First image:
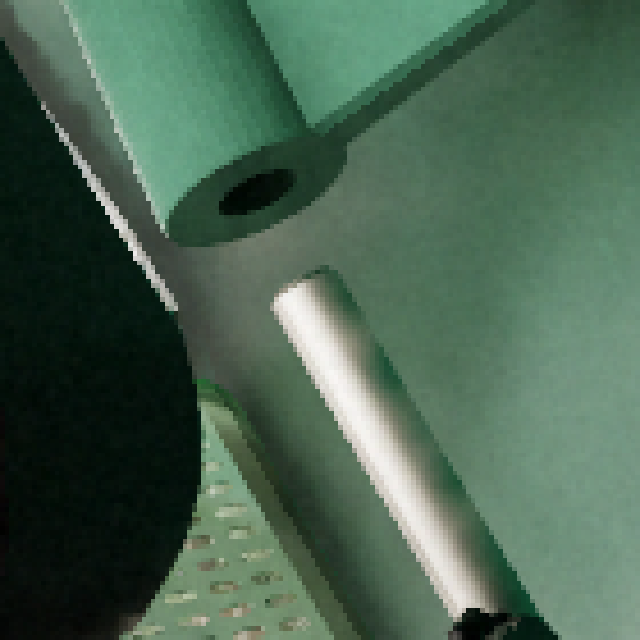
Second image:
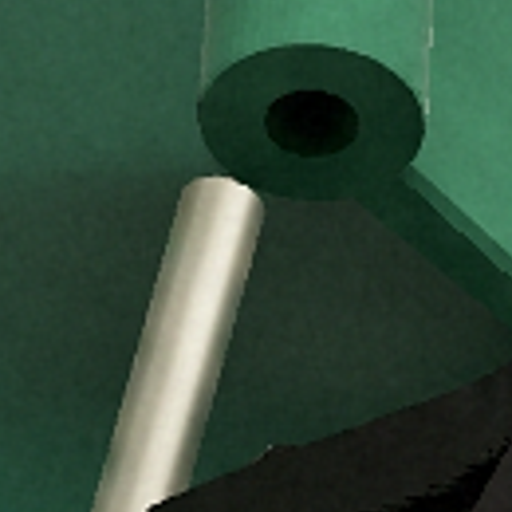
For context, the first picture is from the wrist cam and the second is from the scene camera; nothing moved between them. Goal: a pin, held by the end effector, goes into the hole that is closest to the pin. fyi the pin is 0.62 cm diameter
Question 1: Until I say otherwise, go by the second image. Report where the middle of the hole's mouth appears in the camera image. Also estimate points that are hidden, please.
(311, 123)
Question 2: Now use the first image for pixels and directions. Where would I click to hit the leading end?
(300, 282)
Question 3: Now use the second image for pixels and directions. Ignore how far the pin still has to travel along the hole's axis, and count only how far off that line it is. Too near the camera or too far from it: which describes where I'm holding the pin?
Too far from it.
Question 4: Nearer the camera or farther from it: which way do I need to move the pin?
Nearer the camera.
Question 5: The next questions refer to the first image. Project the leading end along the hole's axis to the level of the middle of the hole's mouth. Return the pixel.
(269, 218)
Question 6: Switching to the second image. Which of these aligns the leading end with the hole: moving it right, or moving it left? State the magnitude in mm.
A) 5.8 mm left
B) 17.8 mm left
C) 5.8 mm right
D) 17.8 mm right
C
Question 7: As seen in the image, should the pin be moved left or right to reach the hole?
Right
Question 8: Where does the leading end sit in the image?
(224, 198)
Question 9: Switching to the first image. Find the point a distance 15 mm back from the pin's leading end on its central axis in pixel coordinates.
(392, 439)
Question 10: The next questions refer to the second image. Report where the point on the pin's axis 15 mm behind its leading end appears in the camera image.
(178, 362)
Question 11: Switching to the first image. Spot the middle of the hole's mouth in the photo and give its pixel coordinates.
(257, 193)
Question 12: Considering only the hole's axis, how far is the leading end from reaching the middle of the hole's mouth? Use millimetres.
6.3 mm
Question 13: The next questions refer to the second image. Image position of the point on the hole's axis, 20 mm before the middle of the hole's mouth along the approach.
(297, 326)
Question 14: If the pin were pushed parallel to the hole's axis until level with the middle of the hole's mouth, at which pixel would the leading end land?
(229, 135)
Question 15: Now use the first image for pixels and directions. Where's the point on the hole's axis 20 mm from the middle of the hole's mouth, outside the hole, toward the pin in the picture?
(363, 409)
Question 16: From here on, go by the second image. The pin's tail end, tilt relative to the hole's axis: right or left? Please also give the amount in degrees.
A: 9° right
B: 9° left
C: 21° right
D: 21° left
B
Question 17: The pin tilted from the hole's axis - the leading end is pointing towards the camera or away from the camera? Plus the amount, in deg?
7° towards
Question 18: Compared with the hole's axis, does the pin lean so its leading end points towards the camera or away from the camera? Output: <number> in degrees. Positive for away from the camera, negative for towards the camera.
-7
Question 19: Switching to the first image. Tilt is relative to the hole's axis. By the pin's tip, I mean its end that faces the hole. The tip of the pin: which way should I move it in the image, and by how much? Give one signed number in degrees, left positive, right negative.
-4°
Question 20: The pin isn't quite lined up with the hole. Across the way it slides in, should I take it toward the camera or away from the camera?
toward
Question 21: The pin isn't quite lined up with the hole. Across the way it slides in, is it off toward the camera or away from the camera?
away
